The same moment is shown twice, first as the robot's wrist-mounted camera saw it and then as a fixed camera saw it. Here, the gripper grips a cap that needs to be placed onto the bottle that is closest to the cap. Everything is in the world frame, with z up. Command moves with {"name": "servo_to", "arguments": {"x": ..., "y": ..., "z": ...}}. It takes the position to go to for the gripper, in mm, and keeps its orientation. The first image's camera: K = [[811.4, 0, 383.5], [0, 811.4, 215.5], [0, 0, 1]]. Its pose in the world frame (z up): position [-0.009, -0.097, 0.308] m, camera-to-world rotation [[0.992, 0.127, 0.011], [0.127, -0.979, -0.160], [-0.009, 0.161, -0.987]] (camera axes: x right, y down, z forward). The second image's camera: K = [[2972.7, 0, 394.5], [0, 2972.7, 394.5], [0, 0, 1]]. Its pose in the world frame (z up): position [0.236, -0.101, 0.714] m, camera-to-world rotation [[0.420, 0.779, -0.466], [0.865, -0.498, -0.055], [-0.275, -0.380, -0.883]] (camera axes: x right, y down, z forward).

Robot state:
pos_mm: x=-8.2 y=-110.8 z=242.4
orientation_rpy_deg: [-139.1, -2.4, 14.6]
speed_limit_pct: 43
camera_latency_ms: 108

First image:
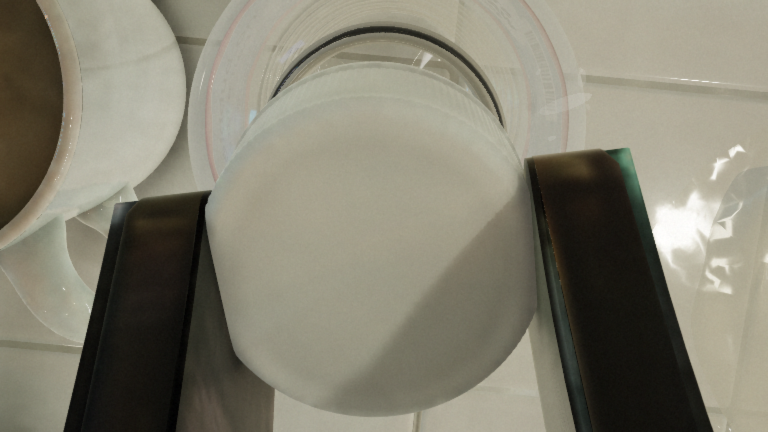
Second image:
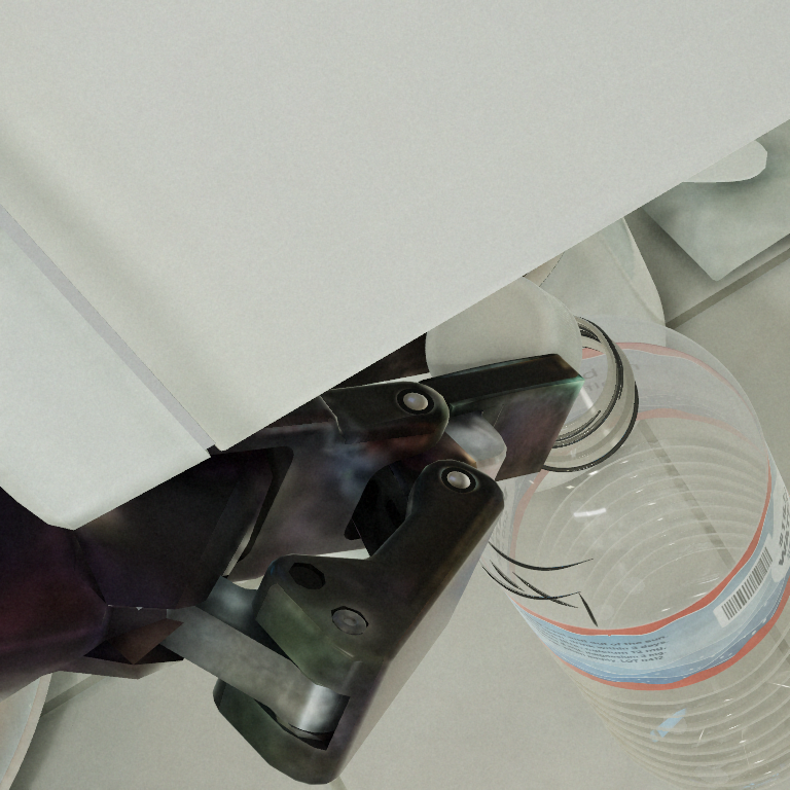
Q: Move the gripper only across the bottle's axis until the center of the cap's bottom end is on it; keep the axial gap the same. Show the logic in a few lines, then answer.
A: Now at x=-8.2 y=-110.8 z=242.4
Move by x=0.0 y=3.8 z=0.0
x: -8.2 + 0.0 = -8.2
y: -110.8 + 3.8 = -107.0
z: 242.4 + 0.0 = 242.4
Answer: {"name": "servo_to", "arguments": {"x": -8.2, "y": -107.0, "z": 242.4}}
